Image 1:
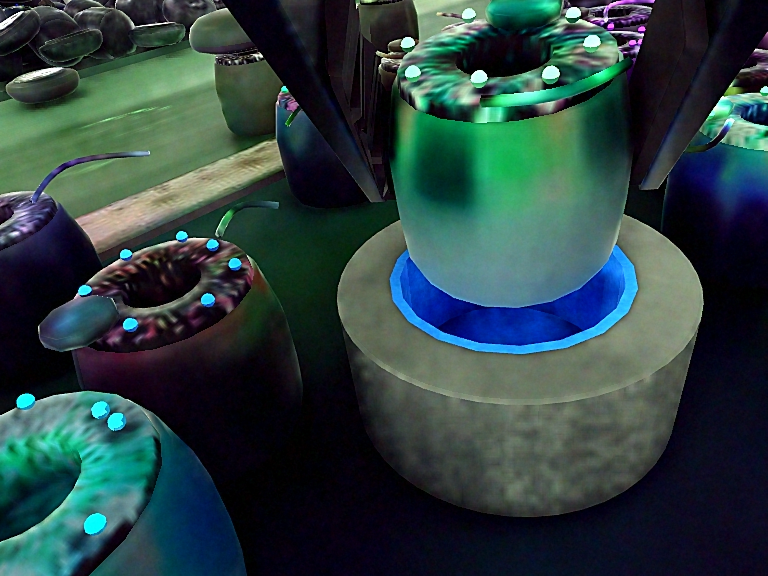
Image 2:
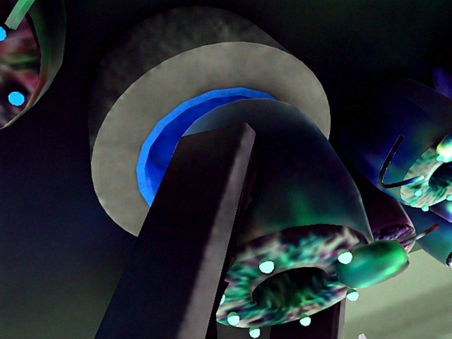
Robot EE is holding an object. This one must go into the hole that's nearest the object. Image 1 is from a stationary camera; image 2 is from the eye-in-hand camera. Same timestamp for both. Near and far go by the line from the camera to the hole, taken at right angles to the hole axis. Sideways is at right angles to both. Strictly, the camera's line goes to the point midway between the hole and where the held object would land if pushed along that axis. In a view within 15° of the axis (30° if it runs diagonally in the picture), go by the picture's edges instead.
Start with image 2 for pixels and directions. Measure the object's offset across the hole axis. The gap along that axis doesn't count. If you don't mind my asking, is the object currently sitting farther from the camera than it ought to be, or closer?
closer
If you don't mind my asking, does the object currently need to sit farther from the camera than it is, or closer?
farther
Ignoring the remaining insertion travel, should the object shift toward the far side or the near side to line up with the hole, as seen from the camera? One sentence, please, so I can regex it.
It should shift toward the far side.
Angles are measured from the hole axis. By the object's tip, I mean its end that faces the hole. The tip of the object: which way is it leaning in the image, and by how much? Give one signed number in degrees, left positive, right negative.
-8°
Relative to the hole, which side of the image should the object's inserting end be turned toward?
Left
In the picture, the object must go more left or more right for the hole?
More left
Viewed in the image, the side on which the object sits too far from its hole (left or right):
Right
